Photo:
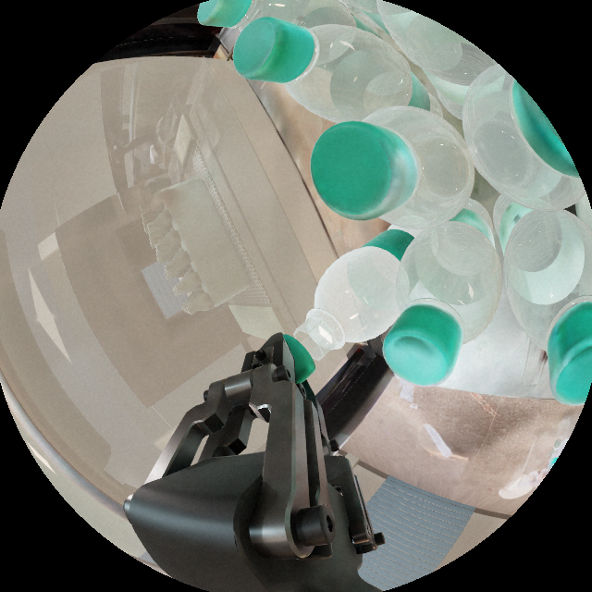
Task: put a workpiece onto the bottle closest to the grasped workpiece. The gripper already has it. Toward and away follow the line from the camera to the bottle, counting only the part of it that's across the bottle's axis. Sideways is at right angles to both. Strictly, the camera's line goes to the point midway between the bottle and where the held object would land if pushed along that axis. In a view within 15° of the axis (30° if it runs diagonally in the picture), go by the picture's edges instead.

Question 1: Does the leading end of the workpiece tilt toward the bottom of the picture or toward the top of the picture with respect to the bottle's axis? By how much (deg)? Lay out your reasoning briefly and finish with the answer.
Leading end at (298, 353)
10 mm back along its center line: (286, 363)
If it were straight, that would be at (286, 363)
The difference has a component of 0.3 px toward the top of the picture
At about 1.62 px/mm, that's 0.3 / 1.62 = 0.2 mm
Its back end leans asin(0.2 / 10) = 1° that way, so its leading end points toward the bottom of the picture
=> 1 degree down

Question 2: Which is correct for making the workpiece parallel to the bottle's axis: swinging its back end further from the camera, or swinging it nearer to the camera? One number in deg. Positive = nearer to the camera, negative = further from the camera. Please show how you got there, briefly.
If it were straight, the workpiece would be seen about 68° from end-on
It's seen about 70° from end-on
Its back end leans 70 - 68 = 2° further from the camera, so its leading end points nearer to the camera
=> 2

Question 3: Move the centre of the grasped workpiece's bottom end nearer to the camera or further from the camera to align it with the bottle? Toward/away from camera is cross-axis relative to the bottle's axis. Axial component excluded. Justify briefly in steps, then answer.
Leading end at (298, 353), bottle at (307, 345)
Gap along the axis ≈ 5.5 mm
Pushed straight on, it lands at (304, 348)
Its miss has a component of 4.9 px further from the camera
Scale that way ≈ 0.66 px/mm
Offset = 4.9 / 0.66 = 7.4 mm
=> nearer
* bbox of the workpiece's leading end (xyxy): [281, 333, 315, 371]
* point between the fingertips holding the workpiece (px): (286, 351)
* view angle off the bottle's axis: 65 degrees
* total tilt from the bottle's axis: 2 degrees
